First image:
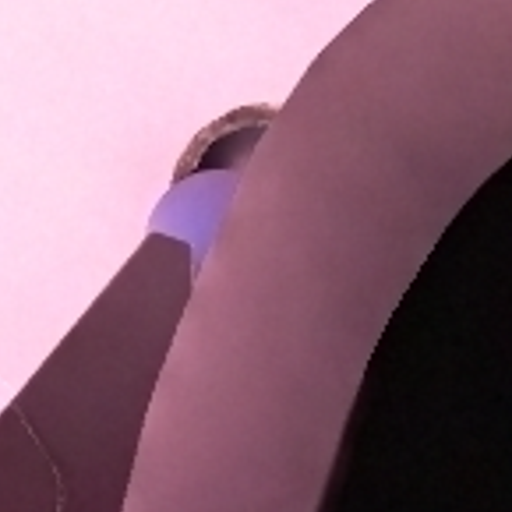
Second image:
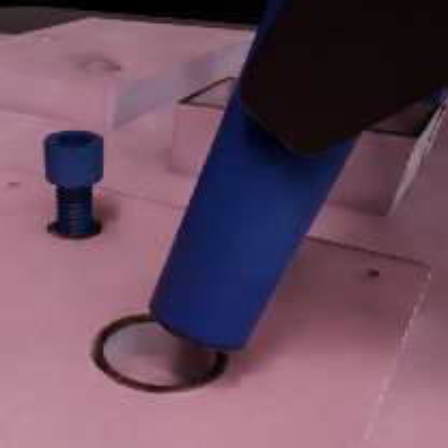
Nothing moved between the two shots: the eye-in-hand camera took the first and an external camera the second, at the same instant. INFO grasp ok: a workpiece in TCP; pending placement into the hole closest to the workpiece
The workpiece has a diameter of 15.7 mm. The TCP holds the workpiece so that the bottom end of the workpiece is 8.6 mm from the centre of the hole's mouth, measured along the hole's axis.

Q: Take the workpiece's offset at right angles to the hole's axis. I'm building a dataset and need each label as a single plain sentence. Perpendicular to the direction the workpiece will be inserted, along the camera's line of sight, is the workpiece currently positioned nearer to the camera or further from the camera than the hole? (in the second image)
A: It is positioned nearer to the camera.
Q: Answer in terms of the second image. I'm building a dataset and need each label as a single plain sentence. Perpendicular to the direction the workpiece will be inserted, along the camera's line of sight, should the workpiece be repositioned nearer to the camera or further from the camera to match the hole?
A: It should be repositioned further from the camera.
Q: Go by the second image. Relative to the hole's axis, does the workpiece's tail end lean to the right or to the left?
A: Right
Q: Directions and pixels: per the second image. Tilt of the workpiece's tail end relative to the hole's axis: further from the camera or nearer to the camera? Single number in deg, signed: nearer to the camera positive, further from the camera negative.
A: -9
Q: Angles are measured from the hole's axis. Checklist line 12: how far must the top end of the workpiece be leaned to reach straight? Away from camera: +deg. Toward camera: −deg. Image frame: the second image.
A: -9°
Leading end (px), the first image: (216, 239)
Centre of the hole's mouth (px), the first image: (265, 203)
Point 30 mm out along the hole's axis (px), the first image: (276, 203)
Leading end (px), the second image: (197, 324)
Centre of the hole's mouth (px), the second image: (159, 349)
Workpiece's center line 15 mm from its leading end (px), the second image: (242, 227)
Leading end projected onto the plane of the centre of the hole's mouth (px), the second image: (189, 369)
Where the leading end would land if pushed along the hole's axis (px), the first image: (216, 238)
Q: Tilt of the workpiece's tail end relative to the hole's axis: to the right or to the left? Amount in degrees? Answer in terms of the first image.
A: 4 degrees right
